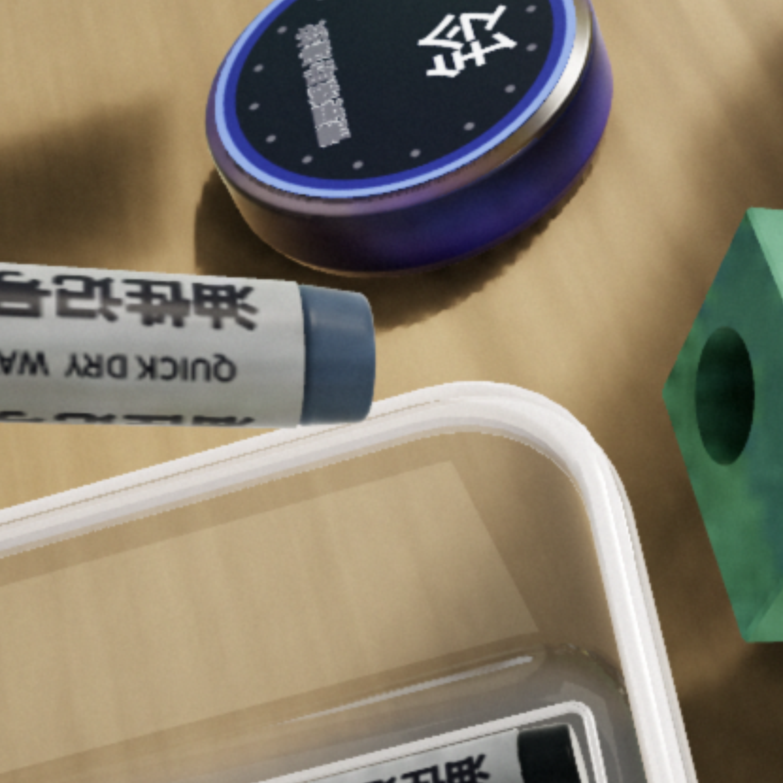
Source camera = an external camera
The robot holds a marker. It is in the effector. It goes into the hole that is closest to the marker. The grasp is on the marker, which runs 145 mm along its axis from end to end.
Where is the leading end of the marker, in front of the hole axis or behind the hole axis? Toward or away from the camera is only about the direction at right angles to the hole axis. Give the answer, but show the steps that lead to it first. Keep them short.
Leading end at [364, 358], hole at [723, 395]
Gap along the axis ≈ 44.3 mm
Pushed straight in, it lands at [713, 375]
Its miss has a component of 11.3 px away from the viewer
Scale that way ≈ 3.51 px/mm
Offset = 11.3 / 3.51 = 3.2 mm
Final answer: behind

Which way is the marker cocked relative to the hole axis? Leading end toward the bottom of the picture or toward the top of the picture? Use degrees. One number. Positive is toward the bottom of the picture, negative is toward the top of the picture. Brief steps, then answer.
Leading end at [364, 358]
30 mm back along its center line: [88, 347]
If it were straight, that would be at [88, 344]
The difference has a component of 2.5 px toward the bottom of the picture
At about 9.43 px/mm, that's 2.5 / 9.43 = 0.3 mm
Its back end leans asin(0.3 / 30) = 1° that way, so its leading end points toward the top of the picture
Final answer: -1
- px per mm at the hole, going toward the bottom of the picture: 8.1
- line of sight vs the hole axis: 64°
